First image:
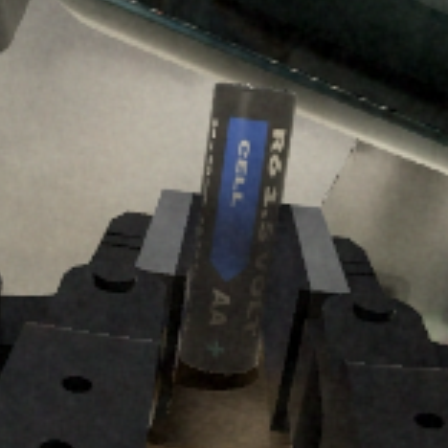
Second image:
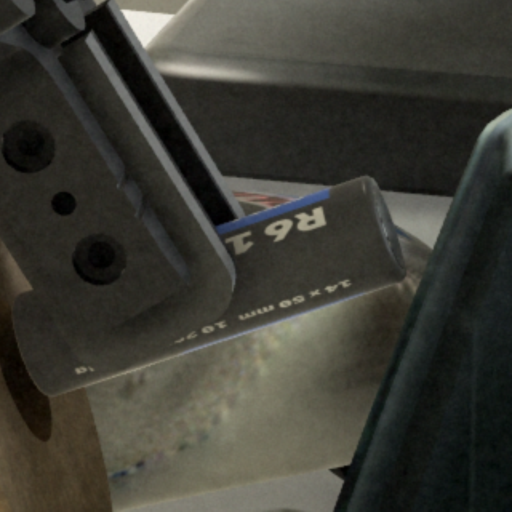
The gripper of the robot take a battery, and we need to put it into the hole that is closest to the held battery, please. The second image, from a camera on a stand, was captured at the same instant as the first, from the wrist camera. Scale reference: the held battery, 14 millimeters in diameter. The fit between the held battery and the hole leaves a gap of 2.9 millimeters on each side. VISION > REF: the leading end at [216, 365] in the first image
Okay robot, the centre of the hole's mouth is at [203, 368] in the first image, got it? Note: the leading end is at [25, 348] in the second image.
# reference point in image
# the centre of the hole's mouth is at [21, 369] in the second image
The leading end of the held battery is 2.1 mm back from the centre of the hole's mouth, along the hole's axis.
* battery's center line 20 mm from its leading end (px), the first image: [232, 257]
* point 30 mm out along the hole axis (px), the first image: [223, 207]
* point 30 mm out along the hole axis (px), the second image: [236, 292]
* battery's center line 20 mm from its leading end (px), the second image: [169, 300]
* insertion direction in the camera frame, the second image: [-0.92, 0.34, 0.21]
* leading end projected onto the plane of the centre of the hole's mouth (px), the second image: [10, 354]
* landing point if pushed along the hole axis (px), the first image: [214, 375]
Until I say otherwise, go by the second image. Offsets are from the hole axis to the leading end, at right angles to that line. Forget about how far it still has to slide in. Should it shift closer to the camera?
No
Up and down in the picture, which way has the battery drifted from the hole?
Up
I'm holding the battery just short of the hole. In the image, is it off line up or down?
up
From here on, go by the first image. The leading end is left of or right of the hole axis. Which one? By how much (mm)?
2.2 mm right
